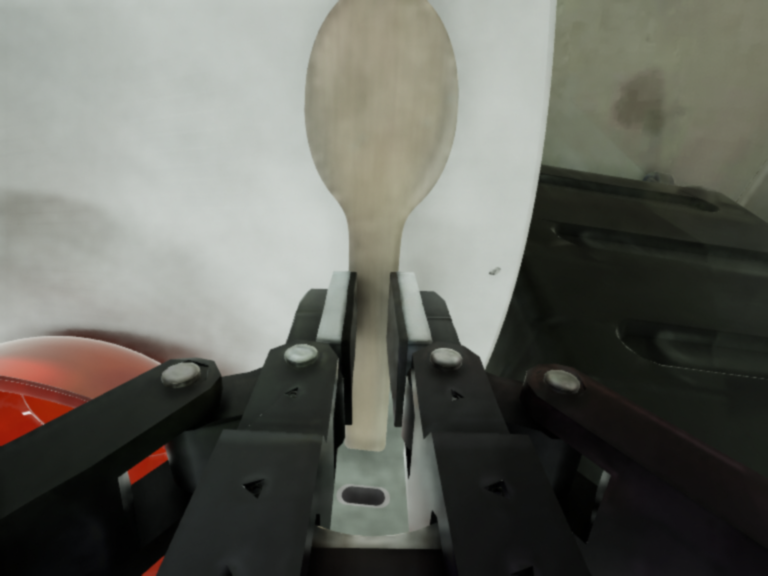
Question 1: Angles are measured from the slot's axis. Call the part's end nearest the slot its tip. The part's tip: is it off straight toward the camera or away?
Toward, by 5°.
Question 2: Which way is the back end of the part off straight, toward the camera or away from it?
Away from the camera, by 5°.
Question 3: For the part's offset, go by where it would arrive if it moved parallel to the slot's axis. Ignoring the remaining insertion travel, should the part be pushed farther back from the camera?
No.
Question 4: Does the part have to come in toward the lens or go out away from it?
in
